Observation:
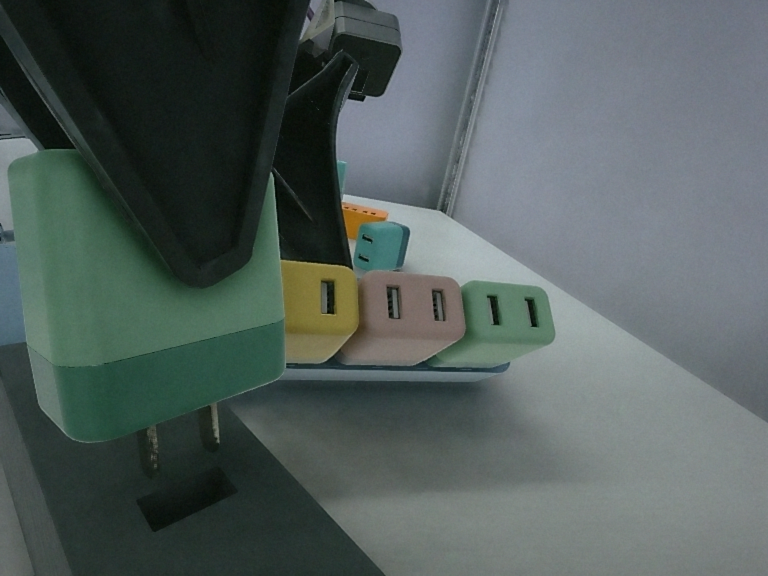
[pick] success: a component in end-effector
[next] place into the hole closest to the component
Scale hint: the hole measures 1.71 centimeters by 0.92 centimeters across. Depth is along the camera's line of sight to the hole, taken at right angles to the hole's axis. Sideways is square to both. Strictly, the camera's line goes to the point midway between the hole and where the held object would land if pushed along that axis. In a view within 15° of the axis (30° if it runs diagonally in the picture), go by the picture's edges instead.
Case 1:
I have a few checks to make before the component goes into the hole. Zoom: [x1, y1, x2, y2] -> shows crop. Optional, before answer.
[0, 116, 460, 576]
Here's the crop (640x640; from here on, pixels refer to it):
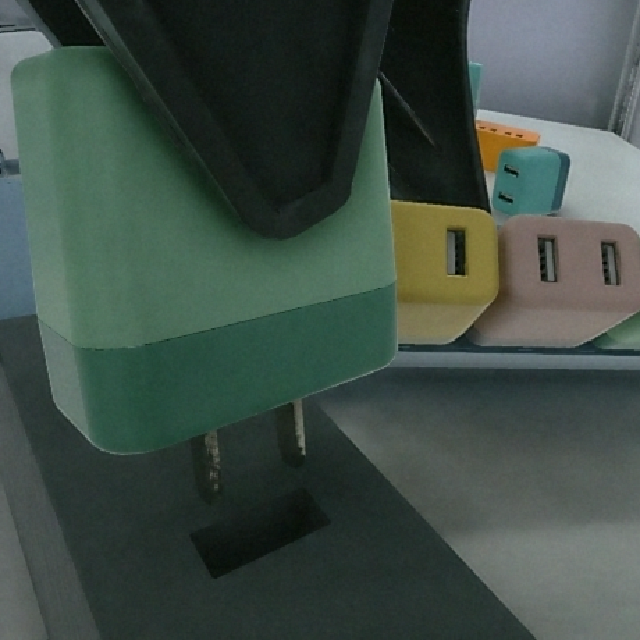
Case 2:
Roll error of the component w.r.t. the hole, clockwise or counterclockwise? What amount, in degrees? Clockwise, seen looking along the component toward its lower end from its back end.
counterclockwise, 3°
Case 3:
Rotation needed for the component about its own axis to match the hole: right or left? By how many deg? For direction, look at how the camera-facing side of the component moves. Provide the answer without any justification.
left, 3°
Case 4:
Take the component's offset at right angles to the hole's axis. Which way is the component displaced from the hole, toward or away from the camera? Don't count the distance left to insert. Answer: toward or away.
away
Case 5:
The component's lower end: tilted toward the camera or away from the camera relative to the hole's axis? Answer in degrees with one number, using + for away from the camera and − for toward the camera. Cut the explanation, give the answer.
-12
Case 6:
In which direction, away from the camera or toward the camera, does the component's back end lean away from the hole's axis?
away
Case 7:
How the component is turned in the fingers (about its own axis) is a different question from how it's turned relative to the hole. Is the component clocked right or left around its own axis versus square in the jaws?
right
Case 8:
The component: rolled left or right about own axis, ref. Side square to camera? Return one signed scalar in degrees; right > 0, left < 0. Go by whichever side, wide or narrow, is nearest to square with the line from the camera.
23
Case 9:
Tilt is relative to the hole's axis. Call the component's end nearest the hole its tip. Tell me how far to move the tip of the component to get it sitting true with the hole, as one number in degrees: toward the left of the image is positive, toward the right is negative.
8°
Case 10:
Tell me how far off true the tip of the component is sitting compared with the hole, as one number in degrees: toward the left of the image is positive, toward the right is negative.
-8°
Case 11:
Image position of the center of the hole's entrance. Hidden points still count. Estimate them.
x=263, y=528
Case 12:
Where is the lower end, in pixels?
x=253, y=481
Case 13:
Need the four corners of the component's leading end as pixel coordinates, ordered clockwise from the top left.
x=197, y=496, x=288, y=457, x=305, y=468, x=212, y=510
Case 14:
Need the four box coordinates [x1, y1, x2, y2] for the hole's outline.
[188, 486, 332, 579]
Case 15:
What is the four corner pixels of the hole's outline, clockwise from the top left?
x=188, y=534, x=303, y=486, x=332, y=522, x=213, y=579
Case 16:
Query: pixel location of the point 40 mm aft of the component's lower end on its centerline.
x=228, y=222
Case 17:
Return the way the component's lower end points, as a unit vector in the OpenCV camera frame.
[0.01, 0.98, 0.18]
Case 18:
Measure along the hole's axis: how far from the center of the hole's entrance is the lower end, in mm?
3.1 mm
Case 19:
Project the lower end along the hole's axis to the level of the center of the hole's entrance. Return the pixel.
x=252, y=498
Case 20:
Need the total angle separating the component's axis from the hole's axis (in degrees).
15°
